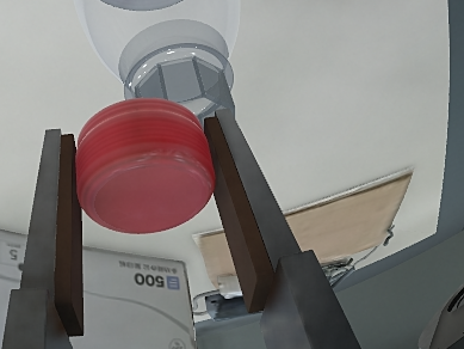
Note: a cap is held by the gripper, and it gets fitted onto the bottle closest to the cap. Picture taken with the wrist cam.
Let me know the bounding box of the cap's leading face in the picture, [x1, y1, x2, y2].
[77, 96, 203, 184]
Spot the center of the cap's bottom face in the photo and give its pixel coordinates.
(140, 144)
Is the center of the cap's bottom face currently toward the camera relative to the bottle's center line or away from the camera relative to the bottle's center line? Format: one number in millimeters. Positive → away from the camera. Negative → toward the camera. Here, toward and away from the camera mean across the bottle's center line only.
-4
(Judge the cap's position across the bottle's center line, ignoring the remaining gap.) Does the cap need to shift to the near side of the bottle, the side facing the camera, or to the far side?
far
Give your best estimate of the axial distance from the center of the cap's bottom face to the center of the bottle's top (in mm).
5 mm
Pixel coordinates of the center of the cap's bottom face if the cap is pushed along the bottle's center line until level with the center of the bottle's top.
(138, 129)
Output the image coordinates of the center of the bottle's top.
(189, 129)
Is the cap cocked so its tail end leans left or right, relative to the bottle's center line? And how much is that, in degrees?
Right, 1 degree
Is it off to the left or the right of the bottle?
left
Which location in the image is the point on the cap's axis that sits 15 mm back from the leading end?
(147, 190)
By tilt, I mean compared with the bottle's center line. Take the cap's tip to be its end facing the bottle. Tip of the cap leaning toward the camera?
No
